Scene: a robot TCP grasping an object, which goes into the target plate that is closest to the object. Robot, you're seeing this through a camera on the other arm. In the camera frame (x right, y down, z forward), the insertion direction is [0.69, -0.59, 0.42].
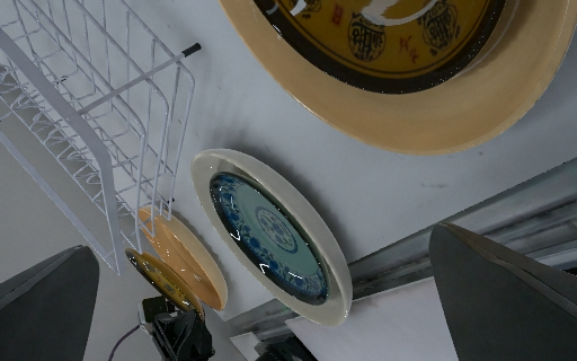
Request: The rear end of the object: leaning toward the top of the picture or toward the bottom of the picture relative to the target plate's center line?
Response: down

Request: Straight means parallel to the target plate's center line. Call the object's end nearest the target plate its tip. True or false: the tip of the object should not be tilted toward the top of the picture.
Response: True

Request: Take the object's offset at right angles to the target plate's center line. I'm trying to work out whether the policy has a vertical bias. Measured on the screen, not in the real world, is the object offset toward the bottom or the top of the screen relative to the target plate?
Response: Bottom

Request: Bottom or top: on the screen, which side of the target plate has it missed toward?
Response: bottom

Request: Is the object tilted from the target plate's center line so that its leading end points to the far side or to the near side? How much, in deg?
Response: 0 deg

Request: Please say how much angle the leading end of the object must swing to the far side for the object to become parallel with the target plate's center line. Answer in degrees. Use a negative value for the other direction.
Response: 0
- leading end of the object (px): [173, 276]
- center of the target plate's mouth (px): [178, 260]
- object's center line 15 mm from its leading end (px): [165, 284]
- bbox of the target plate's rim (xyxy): [136, 210, 221, 309]
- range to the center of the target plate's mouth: 84.3 cm
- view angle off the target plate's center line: 79 deg
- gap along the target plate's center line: 25 mm
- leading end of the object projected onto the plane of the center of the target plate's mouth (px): [186, 265]
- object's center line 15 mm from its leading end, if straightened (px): [164, 283]
